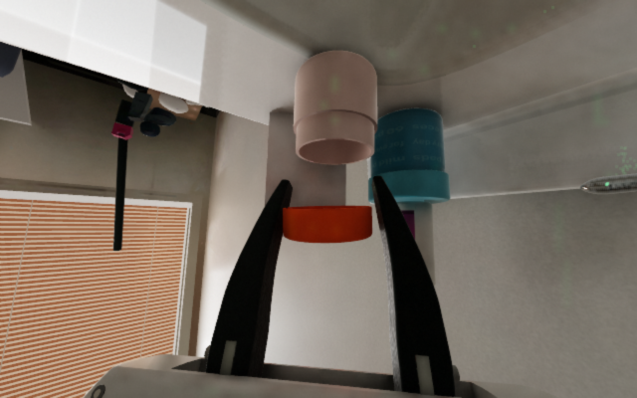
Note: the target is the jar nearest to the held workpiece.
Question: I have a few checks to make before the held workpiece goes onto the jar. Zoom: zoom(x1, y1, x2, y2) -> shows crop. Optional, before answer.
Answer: zoom(250, 100, 410, 260)
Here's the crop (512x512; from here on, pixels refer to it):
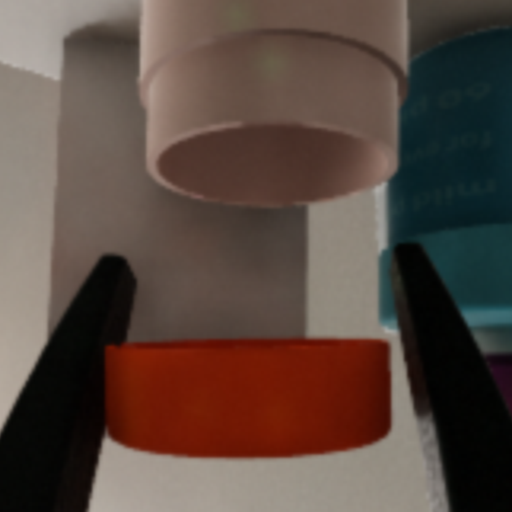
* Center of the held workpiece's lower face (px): (246, 342)
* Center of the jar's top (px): (270, 171)
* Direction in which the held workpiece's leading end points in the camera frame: [-0.02, -1.00, 0.00]
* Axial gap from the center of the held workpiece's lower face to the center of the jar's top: 35 mm
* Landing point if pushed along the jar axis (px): (249, 170)
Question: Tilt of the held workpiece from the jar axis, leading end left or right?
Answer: Left
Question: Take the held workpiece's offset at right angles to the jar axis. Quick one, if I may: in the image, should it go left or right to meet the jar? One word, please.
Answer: right
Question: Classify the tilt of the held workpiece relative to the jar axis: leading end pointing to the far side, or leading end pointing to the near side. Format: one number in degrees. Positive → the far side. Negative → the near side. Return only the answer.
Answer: -7
